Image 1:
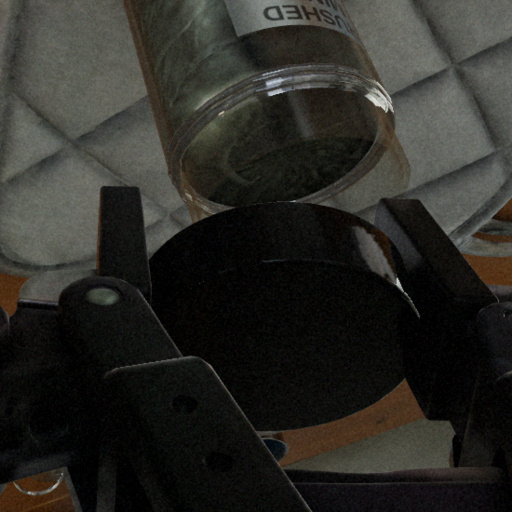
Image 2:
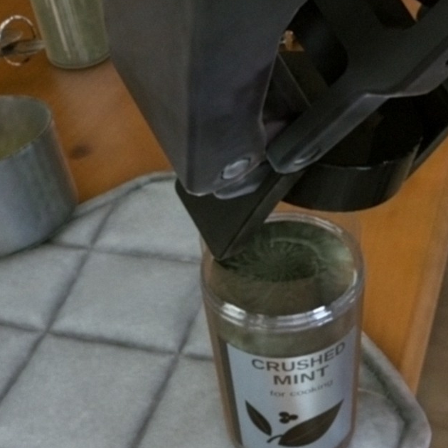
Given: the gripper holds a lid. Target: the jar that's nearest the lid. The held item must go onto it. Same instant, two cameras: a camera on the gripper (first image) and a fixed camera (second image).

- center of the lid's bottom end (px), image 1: (269, 295)
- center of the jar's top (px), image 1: (301, 204)
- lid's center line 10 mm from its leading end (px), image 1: (277, 344)
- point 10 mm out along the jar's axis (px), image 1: (318, 250)
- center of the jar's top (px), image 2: (279, 228)
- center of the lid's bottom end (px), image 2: (313, 149)
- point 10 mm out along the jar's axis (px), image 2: (277, 195)
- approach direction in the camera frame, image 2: [0.07, 0.65, 0.75]
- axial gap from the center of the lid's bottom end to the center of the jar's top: 17.5 mm
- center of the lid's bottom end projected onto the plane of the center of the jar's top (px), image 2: (313, 209)
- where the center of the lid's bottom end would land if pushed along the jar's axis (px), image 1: (241, 211)

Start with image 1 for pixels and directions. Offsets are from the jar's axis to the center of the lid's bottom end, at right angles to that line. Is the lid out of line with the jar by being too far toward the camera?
Yes

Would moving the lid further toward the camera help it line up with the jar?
No

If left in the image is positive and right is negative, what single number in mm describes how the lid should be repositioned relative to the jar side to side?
-10.5 mm

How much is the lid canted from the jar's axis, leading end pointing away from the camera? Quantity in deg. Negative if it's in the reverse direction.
+13

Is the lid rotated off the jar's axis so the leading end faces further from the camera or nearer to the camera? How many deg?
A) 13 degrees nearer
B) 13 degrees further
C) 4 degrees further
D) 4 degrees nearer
B

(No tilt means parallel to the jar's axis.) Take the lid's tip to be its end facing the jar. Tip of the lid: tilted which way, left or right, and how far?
6° to the right

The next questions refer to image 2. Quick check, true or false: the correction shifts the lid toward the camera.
True
